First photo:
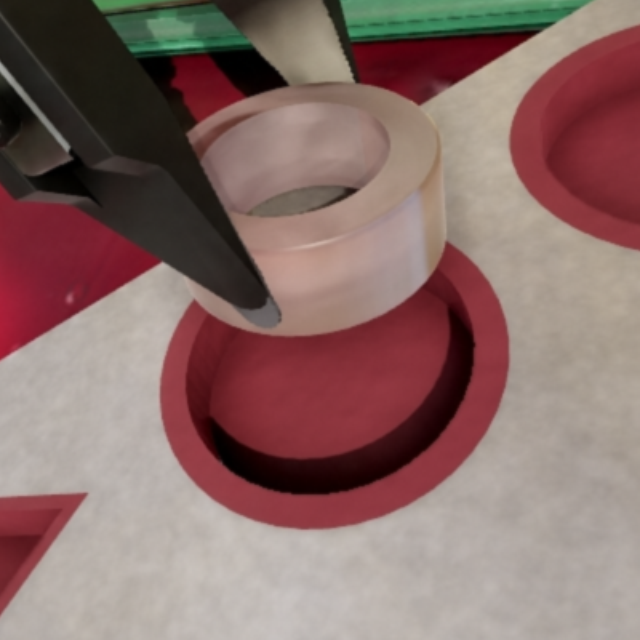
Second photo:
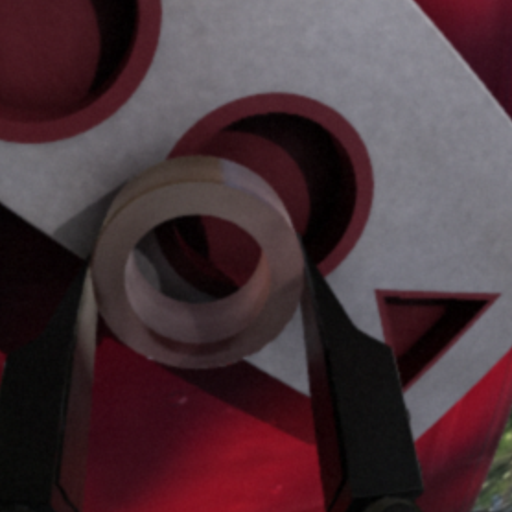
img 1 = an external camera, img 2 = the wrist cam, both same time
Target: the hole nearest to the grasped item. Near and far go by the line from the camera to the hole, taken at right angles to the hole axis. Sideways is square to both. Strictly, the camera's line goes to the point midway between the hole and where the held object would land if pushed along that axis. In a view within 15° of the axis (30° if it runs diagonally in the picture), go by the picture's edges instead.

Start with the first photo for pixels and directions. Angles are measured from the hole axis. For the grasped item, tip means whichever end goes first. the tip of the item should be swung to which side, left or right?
right
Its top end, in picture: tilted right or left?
right
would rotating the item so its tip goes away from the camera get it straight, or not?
yes
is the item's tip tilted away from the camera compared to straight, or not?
no
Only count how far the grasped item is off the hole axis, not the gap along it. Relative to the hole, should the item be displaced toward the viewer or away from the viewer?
Toward the viewer
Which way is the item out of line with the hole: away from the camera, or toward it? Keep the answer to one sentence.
It is out of line away from the camera.
